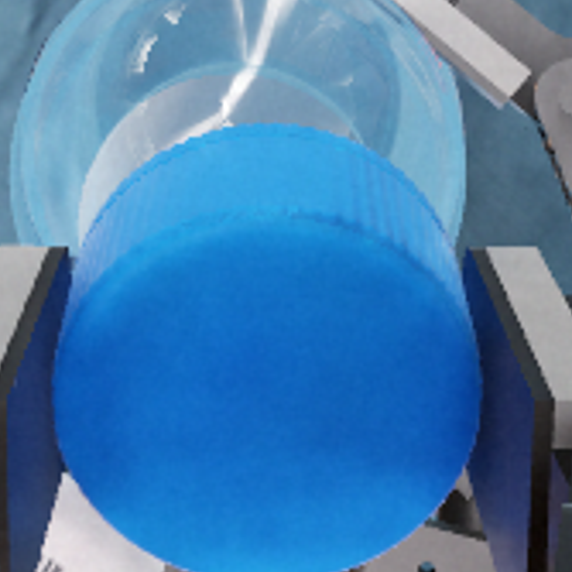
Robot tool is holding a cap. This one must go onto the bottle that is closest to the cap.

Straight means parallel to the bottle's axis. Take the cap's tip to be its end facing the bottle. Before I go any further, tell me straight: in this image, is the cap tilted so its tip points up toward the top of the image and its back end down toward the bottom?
Yes

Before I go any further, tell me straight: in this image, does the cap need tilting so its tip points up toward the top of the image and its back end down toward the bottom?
No

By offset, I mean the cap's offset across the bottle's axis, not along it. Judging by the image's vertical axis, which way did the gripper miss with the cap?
Down

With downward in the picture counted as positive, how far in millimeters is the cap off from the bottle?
+6.5 mm

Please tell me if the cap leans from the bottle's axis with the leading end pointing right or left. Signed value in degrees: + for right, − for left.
0

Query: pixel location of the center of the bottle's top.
(231, 227)

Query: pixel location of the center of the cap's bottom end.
(267, 300)

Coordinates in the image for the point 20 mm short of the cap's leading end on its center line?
(267, 410)

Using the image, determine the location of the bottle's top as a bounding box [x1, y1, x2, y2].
[77, 74, 385, 381]

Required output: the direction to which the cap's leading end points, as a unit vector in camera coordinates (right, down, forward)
[-0.02, -0.29, 0.96]

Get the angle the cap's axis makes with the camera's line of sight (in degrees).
30 degrees

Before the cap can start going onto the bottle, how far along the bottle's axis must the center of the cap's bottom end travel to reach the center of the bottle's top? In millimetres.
Unclear from nearly end-on: about 3 to 21 mm. A side view would help.

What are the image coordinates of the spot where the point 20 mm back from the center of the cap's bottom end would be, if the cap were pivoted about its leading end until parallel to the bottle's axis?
(268, 348)

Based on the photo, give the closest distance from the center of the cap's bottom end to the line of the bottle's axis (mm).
7.5 mm
